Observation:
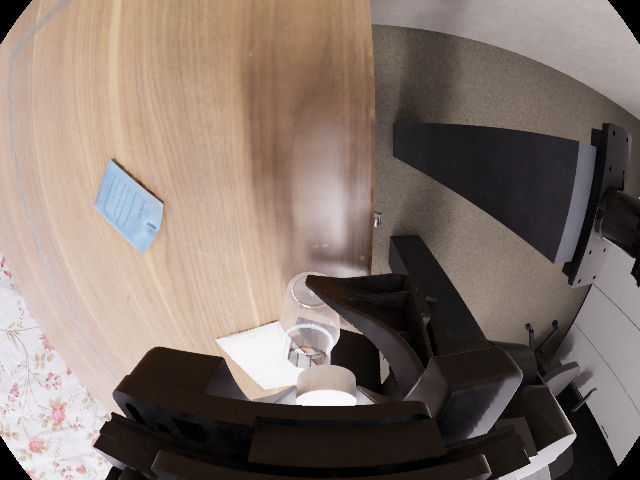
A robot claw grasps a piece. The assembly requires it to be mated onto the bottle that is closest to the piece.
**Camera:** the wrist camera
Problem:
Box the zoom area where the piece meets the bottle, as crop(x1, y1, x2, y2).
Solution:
crop(260, 310, 400, 450)
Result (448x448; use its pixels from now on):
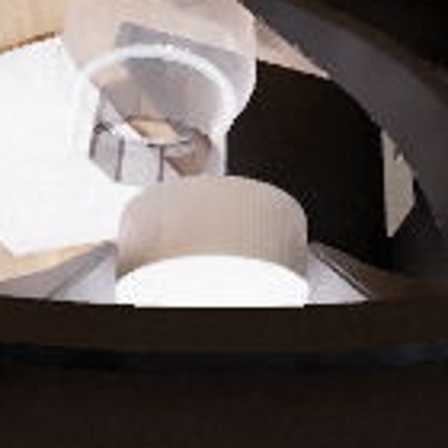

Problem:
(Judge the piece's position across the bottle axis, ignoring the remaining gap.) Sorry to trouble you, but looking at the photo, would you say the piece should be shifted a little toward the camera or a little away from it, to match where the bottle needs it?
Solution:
toward

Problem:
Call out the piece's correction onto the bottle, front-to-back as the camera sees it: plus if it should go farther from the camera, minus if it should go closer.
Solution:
-4 mm

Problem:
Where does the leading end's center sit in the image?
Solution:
(212, 226)

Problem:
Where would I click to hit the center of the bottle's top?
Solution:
(147, 155)

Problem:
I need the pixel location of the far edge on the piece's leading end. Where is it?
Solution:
(207, 268)

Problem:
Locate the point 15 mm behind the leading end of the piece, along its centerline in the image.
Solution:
(211, 290)

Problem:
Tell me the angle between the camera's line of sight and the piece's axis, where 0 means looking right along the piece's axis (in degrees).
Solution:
58 deg

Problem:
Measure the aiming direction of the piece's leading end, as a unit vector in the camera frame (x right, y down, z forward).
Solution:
[0.02, -0.45, 0.89]

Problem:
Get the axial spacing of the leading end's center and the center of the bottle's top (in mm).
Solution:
14 mm

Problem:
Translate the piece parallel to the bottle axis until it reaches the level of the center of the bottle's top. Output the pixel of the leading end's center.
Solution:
(213, 171)

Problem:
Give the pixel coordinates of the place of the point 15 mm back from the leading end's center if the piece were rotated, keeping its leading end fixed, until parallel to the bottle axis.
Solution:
(210, 289)

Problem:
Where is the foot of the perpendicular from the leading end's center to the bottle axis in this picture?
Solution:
(142, 210)

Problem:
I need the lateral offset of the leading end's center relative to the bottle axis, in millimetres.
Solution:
14 mm
